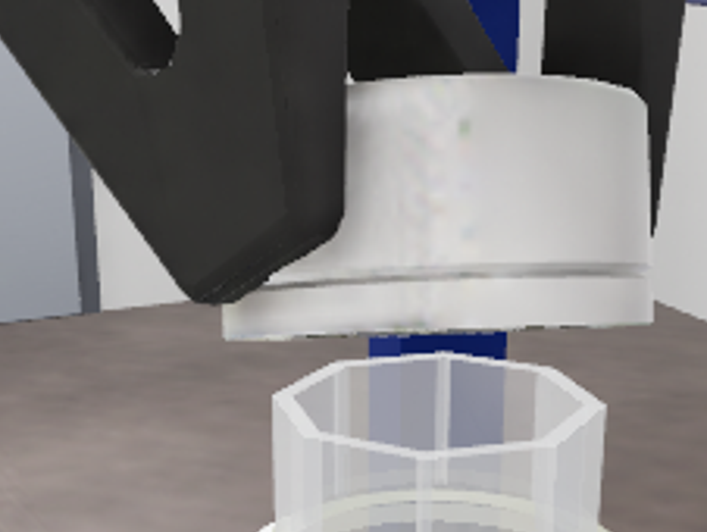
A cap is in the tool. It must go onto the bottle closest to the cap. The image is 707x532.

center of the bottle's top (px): (437, 400)
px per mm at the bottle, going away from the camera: 4.3
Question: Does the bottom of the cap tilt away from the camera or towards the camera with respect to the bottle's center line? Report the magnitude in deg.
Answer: 17° towards
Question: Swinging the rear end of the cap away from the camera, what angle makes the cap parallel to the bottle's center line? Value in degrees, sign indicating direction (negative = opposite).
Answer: -17
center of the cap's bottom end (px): (433, 332)
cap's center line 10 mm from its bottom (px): (430, 194)
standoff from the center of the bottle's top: 5.4 mm
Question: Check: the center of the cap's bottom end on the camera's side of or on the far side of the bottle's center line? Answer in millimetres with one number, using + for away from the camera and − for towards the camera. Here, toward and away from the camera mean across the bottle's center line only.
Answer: -0.3
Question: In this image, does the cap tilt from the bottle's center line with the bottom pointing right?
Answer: yes
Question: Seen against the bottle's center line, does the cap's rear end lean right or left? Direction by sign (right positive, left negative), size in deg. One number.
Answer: -3
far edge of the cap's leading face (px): (436, 334)
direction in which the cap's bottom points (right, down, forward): [0.04, 1.00, 0.08]
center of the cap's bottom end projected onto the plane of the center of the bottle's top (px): (432, 401)
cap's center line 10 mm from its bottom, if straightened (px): (436, 196)
